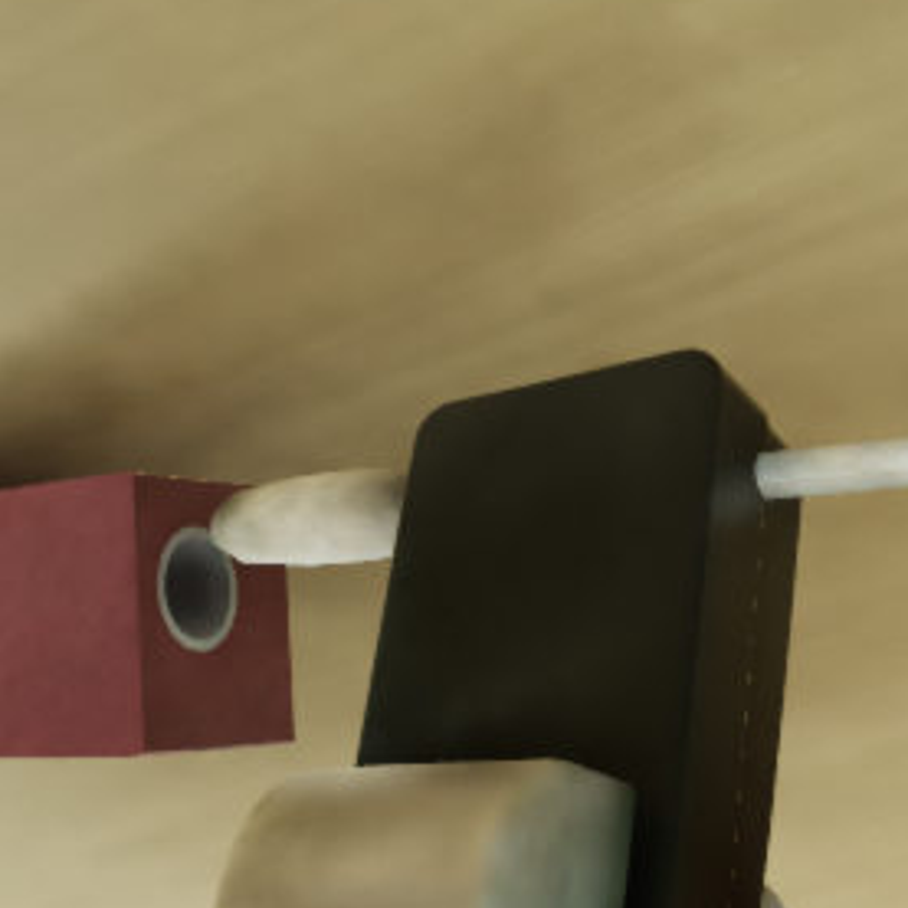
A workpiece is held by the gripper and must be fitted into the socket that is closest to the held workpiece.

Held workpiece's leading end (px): (221, 528)
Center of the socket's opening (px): (198, 588)
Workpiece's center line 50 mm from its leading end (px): (866, 466)
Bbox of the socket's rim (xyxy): [164, 536, 230, 640]
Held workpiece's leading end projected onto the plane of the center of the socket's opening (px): (171, 534)
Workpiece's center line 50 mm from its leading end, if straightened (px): (895, 452)

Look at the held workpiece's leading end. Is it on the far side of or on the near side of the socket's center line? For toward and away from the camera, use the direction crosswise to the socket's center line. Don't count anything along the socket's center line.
Near side

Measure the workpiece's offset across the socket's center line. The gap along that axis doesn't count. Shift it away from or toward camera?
Away

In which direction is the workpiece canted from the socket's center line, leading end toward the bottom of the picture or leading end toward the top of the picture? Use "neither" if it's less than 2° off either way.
neither

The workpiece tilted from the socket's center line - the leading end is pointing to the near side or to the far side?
Far side

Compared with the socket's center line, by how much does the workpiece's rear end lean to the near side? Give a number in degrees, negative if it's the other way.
6
